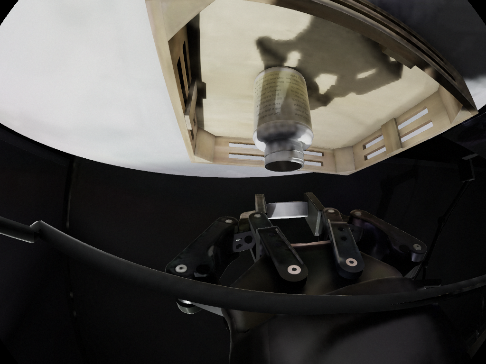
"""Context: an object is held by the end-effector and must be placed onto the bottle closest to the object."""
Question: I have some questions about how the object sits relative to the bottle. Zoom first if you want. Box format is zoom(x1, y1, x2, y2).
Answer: zoom(230, 150, 330, 250)
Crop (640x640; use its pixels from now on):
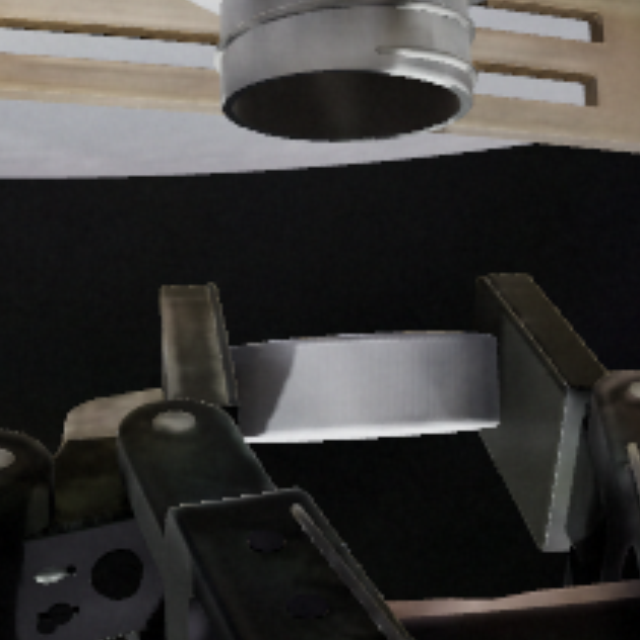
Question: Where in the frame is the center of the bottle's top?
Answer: (347, 108)
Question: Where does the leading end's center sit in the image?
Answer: (349, 349)
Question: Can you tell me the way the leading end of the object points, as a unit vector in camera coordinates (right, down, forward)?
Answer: [-0.03, -0.98, 0.21]
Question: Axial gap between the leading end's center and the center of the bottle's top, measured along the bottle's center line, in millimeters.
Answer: 32.8 mm
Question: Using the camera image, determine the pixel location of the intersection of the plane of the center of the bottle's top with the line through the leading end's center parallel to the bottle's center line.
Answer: (346, 113)
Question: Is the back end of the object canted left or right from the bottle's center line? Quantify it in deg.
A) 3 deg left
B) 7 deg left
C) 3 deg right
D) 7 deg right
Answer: C
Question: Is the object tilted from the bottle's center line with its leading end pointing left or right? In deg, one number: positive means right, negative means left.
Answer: -3
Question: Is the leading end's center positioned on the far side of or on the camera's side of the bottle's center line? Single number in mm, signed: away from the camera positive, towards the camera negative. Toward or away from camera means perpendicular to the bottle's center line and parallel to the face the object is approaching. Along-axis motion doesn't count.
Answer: 2.1
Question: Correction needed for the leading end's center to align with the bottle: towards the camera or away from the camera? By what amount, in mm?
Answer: Towards, 2.1 mm
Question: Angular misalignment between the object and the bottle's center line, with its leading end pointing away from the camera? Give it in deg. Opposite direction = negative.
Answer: -1
